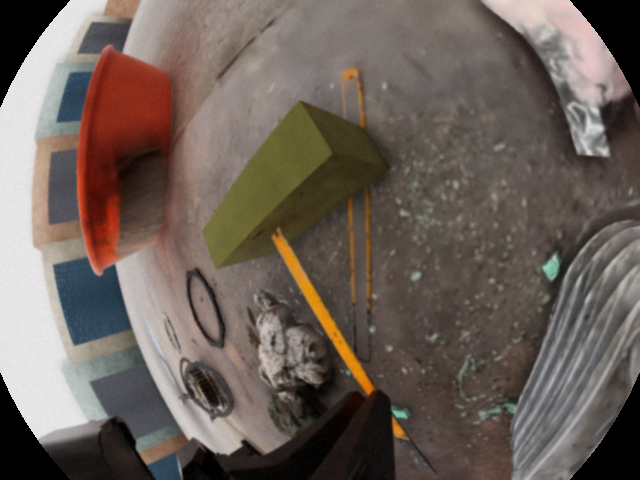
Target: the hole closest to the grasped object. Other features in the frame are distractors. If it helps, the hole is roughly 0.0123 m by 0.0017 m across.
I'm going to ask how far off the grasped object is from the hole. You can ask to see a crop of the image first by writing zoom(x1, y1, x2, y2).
zoom(210, 170, 330, 290)
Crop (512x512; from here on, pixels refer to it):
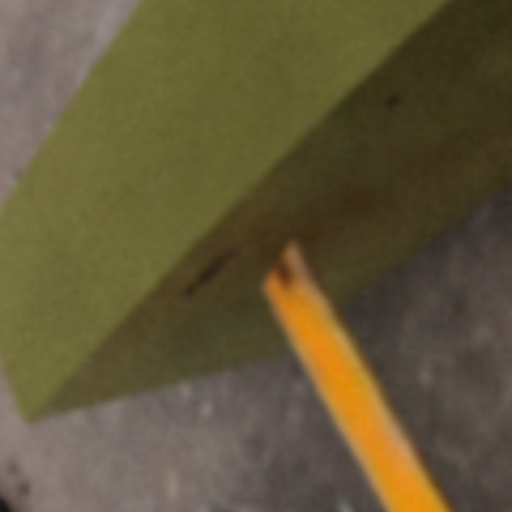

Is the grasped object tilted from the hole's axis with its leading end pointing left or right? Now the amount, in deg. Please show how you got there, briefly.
Leading end at [278, 262]
20 mm back along its center line: [363, 413]
If it were straight, that would be at [350, 420]
The difference has a component of 15.1 px right
At about 8.94 px/mm, that's 15.1 / 8.94 = 1.7 mm
Its back end leans asin(1.7 / 20) = 5° that way, so its leading end points left
Answer: 5° left

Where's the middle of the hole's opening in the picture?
[211, 271]

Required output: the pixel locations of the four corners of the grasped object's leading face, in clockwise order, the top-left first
[291, 240], [299, 238], [266, 283], [259, 285]

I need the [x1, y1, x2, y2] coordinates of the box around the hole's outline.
[184, 245, 239, 294]

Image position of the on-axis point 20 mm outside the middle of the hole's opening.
[279, 428]

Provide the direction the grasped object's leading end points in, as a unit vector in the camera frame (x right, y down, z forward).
[-0.51, -0.85, 0.16]

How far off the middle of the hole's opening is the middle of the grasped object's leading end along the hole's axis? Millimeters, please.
2.6 mm

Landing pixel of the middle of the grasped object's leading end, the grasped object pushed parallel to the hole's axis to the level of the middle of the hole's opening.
[269, 243]
